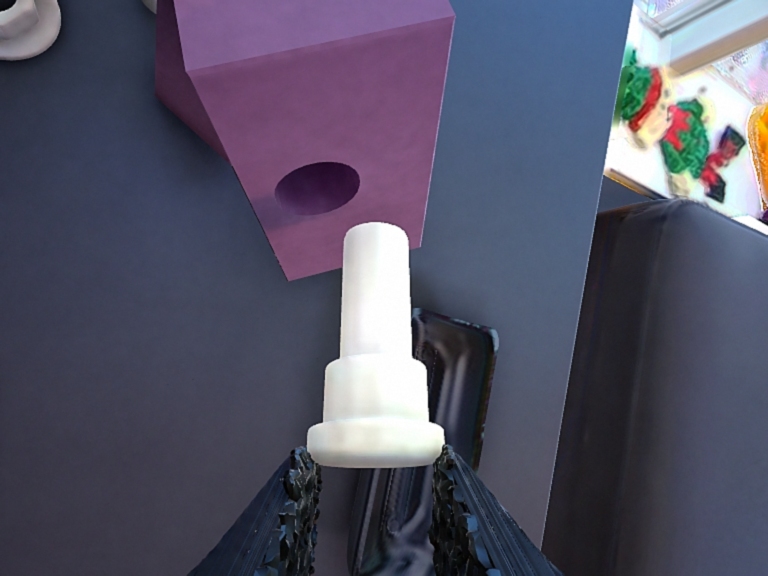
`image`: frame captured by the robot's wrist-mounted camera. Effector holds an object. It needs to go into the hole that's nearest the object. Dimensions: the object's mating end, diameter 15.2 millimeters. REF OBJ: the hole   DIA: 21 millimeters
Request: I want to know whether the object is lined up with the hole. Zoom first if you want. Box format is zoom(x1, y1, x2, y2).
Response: zoom(190, 80, 580, 470)
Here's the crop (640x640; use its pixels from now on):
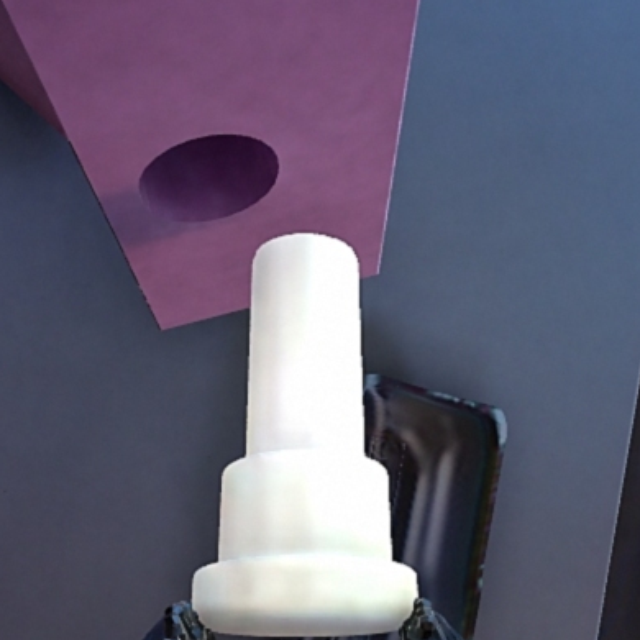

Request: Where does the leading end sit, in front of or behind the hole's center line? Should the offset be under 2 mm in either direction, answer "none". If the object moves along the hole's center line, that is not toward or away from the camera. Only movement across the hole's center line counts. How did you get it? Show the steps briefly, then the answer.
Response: Leading end at (305, 258), hole at (210, 181)
Gap along the axis ≈ 14.9 mm
Pushed straight in, it lands at (278, 175)
Its miss has a component of 13.1 px away from the viewer
Scale that way ≈ 3.85 px/mm
Offset = 13.1 / 3.85 = 3.4 mm
Final answer: Behind

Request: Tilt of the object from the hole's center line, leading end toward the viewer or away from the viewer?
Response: Away
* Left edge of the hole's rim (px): (140, 201)
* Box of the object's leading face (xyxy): [252, 229, 357, 284]
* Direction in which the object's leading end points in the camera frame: [-0.01, -0.90, 0.43]
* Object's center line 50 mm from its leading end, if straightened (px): (415, 607)
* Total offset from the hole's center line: 10.7 mm
